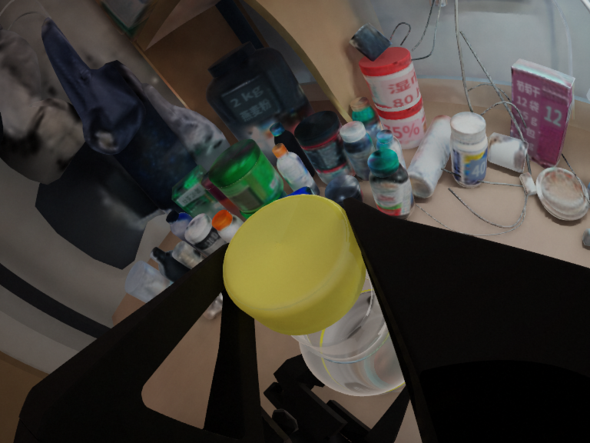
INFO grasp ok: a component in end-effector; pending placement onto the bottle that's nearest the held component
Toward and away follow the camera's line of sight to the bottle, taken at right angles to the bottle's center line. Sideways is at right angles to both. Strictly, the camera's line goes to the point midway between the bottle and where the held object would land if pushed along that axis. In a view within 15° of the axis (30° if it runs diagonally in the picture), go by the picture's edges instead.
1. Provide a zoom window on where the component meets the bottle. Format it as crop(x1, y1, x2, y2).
crop(220, 150, 460, 390)
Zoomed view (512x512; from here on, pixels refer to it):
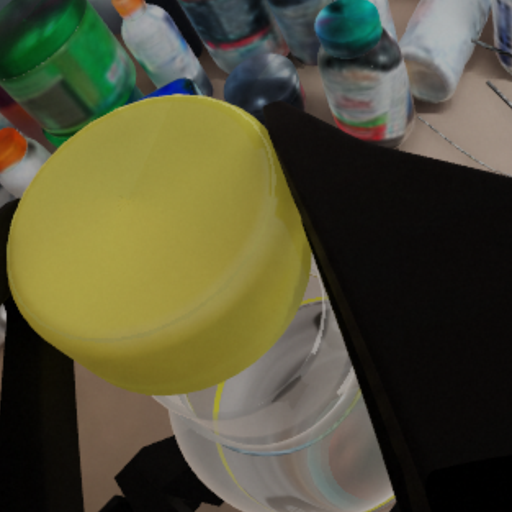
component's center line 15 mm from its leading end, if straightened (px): (130, 222)
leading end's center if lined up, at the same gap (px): (192, 286)
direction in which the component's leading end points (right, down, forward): [0.39, 0.63, 0.67]
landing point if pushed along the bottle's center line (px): (210, 296)
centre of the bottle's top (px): (222, 313)
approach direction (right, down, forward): [0.46, 0.56, 0.68]
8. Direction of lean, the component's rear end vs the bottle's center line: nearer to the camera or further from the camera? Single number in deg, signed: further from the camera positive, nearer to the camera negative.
-0.3
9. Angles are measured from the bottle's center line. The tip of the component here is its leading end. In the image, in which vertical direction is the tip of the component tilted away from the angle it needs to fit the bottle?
Down
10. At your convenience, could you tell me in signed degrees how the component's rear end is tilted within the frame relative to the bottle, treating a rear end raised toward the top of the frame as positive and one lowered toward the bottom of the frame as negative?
+5.5°
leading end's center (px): (179, 267)
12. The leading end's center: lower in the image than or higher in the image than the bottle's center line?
higher
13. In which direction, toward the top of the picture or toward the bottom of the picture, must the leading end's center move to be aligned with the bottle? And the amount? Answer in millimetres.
down, 0.8 mm
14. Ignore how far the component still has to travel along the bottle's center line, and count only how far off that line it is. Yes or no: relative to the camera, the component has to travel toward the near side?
Yes
